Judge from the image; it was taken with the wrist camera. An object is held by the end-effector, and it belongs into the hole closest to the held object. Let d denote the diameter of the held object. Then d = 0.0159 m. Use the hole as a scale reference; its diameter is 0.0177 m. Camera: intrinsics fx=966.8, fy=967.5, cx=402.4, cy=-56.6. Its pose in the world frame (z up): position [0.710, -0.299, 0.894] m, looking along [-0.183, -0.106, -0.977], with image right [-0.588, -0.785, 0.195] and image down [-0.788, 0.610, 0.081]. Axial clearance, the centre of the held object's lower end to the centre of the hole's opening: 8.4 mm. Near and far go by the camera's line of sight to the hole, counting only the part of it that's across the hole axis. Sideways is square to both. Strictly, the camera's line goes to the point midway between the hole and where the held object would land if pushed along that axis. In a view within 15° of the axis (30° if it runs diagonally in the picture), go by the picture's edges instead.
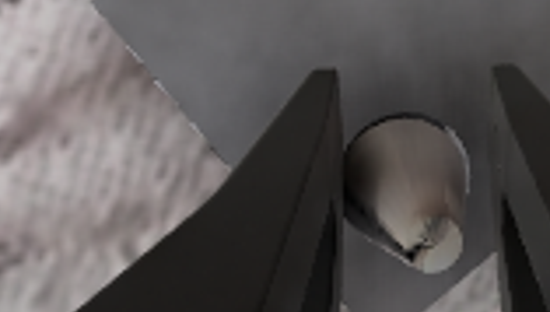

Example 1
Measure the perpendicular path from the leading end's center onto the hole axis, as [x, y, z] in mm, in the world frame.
[-3.1, 0.0, 0.0]
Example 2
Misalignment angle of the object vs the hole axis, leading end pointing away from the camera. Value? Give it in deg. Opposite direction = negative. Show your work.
Leading end at [402, 182]
10 mm back along its center line: [419, 214]
If it were straight, that would be at [419, 211]
The difference has a component of 2.3 px away from the camera
At about 8.51 px/mm, that's 2.3 / 8.51 = 0.3 mm
Its back end leans asin(0.3 / 10) = 2° that way, so its leading end points towards the camera
Answer: -2
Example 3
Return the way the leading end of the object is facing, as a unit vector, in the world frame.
[0.02, -0.02, -1.00]
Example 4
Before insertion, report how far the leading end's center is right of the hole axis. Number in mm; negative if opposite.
-0.4
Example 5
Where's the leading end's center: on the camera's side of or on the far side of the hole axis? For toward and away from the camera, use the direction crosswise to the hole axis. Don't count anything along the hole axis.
Camera's side
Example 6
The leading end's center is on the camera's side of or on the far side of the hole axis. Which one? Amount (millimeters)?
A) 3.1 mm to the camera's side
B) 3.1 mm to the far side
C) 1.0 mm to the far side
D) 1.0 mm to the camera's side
A
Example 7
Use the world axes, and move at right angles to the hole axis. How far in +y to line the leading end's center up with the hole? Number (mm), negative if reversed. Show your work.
Move right ≈ 0.4 mm, along [-0.11, -0.99, 0.00]
Move away from the camera ≈ 3.1 mm, along [-0.99, 0.11, 0.00]
y: 0.4 × -0.99 + 3.1 × 0.11 = -0.1 mm
Answer: -0.1
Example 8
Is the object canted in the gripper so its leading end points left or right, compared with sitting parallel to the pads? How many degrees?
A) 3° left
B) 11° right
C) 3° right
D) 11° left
D
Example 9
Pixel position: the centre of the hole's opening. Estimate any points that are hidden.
[403, 179]
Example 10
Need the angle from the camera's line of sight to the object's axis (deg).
23°
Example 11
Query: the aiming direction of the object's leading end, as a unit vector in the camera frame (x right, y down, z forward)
[-0.19, -0.11, 0.97]
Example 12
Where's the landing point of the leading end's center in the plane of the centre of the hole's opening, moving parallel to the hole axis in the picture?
[389, 161]
